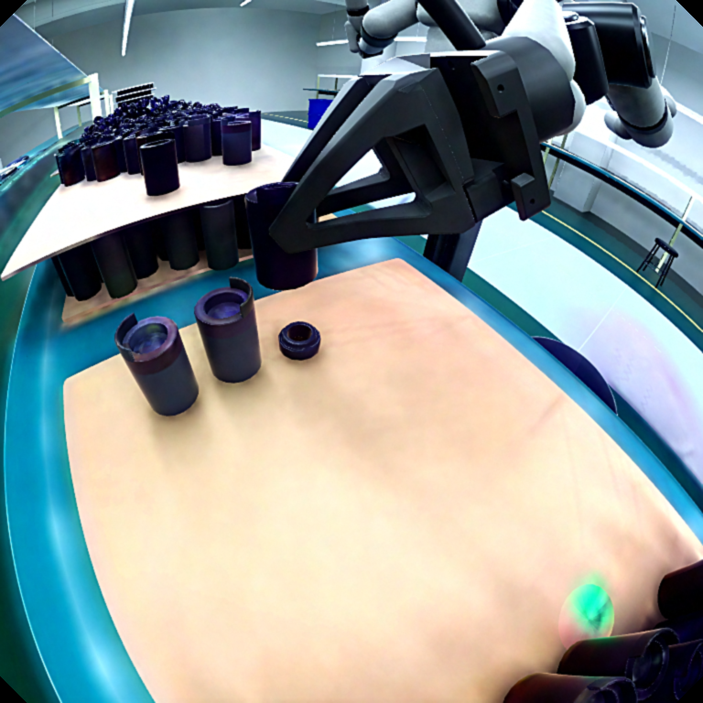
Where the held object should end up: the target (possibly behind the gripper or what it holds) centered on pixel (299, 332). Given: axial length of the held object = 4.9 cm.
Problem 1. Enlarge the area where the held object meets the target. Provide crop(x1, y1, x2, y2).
crop(150, 90, 450, 390)
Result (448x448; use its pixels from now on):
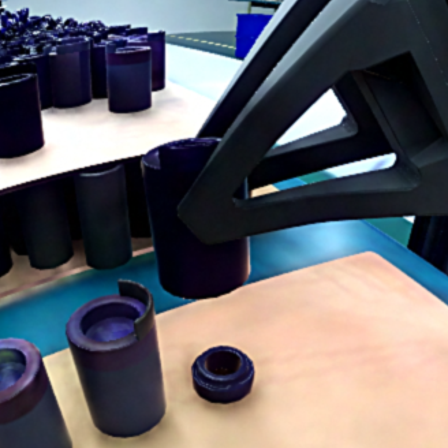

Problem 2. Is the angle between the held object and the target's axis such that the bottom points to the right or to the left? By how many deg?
4 degrees right

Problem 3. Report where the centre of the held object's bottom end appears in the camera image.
(204, 274)

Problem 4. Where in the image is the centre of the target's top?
(222, 362)

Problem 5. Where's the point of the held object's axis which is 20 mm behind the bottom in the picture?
(199, 221)

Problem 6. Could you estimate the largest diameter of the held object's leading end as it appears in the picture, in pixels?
91

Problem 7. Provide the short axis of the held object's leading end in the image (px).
48

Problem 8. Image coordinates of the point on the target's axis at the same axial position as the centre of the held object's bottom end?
(222, 272)

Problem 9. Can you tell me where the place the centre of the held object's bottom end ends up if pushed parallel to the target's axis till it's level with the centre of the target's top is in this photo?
(207, 364)

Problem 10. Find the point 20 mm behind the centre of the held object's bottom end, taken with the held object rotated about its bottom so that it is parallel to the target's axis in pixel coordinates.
(203, 221)

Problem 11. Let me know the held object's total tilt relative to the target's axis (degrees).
4
